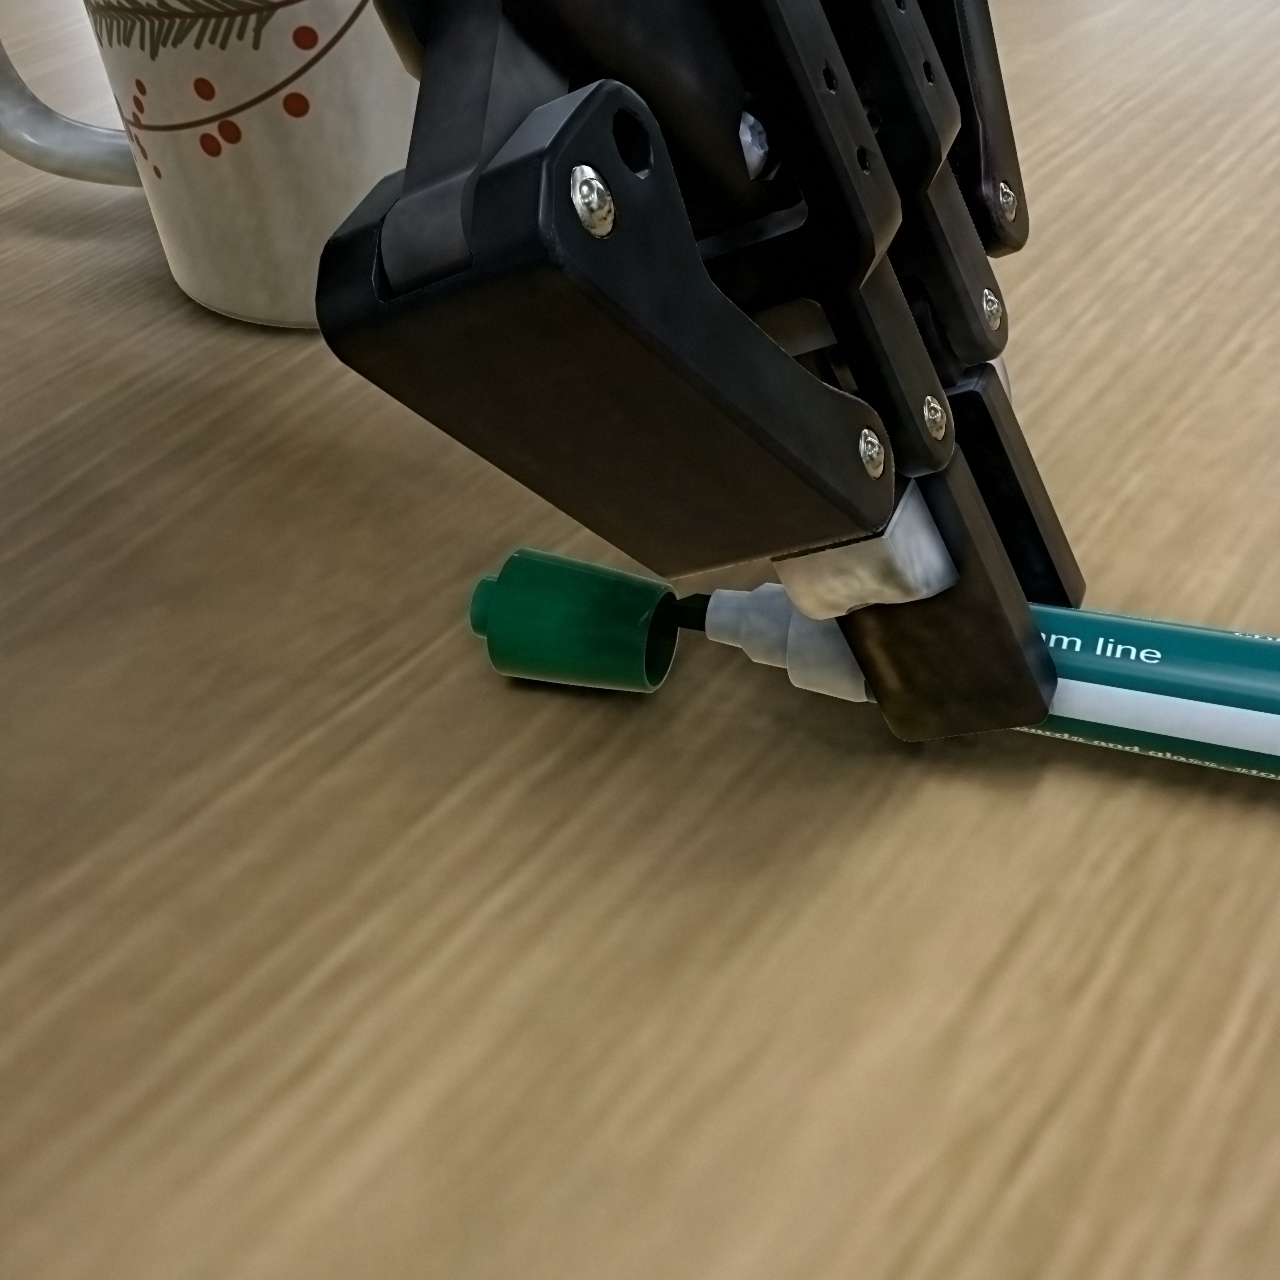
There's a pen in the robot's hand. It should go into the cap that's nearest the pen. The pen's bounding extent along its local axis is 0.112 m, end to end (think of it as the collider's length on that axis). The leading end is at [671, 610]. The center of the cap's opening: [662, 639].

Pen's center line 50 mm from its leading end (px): [1025, 670]
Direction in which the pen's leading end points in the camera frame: [-0.93, -0.16, 0.33]
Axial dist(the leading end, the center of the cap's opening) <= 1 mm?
Yes
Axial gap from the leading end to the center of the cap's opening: 0.2 mm
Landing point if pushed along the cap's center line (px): [670, 610]
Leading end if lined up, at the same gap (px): [663, 639]
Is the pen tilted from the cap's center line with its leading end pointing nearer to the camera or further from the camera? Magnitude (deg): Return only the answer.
Further, 1°
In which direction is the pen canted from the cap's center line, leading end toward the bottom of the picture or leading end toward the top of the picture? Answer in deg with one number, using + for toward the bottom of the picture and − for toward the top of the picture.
+1
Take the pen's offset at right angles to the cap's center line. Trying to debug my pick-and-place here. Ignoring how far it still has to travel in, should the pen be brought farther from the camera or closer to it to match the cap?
Closer
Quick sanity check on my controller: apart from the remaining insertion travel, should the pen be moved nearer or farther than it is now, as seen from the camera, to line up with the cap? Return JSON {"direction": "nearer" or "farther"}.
{"direction": "nearer"}
